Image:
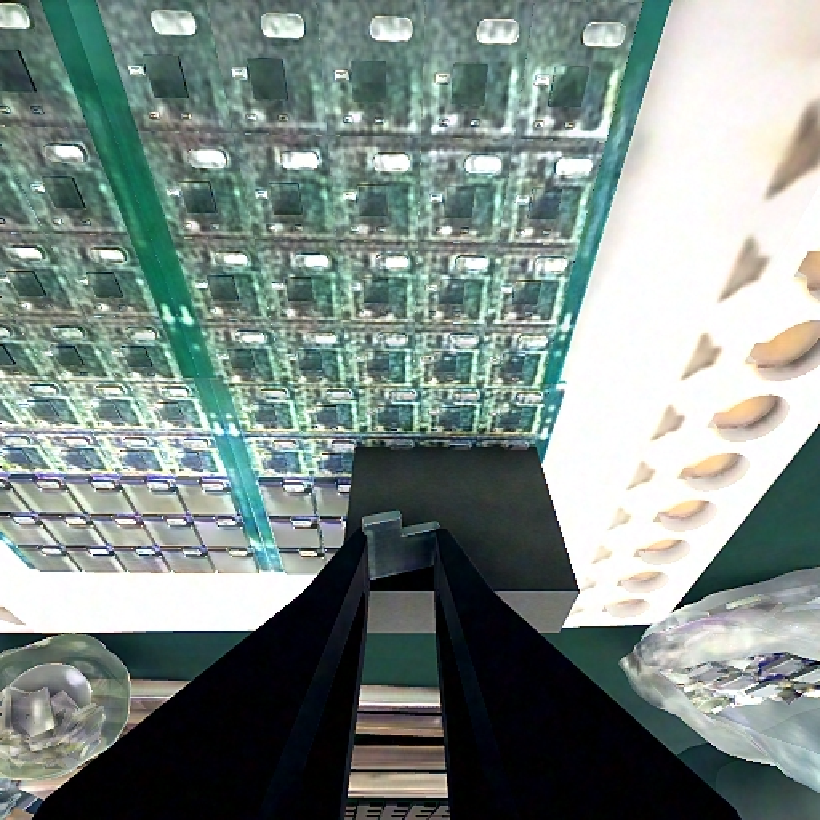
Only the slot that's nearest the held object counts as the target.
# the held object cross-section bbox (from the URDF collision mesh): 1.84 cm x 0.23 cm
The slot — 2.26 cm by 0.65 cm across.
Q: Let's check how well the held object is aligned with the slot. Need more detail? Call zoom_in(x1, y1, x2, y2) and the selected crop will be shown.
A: zoom_in(260, 430, 490, 660)
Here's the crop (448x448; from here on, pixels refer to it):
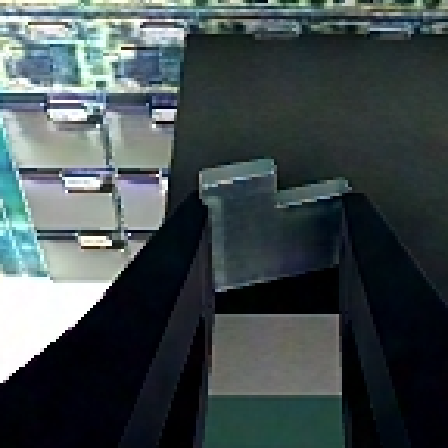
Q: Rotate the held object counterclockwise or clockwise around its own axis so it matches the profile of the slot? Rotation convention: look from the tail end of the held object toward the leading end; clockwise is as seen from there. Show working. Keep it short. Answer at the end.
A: Across its leading end, its midline runs from (208, 288) to (344, 258)
Matched to the slot, that would run from (207, 272) to (347, 272)
So it's rolled about 15° counterclockwise
Answer: Clockwise
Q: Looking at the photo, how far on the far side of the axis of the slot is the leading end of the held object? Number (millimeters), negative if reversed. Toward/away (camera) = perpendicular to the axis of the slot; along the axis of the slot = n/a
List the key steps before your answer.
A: Leading end at (277, 272), slot at (304, 270)
Gap along the axis ≈ 3.7 mm
Pushed straight in, it lands at (277, 287)
Its miss has a component of 17.1 px to the near side
Scale that way ≈ 6.86 px/mm
Offset = 17.1 / 6.86 = 2.5 mm
Answer: -2.5
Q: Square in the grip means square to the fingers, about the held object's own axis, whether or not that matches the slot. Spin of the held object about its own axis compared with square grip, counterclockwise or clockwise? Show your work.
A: Across its leading end, its midline runs from (208, 288) to (344, 258)
Square in the fingers, that would run from (207, 272) to (347, 273)
So it's rolled about 15° counterclockwise
Answer: Counterclockwise
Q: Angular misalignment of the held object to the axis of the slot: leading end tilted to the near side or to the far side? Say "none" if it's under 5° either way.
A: Near side
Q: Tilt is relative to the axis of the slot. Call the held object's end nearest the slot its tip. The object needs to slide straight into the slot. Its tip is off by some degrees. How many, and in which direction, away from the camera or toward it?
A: 8 degrees, toward the camera.
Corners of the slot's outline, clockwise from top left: (223, 249), (385, 249), (389, 293), (220, 293)
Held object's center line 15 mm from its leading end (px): (277, 193)
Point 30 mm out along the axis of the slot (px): (310, 131)
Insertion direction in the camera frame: [-0.01, 0.76, 0.65]
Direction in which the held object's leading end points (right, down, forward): [-0.01, 0.84, 0.55]
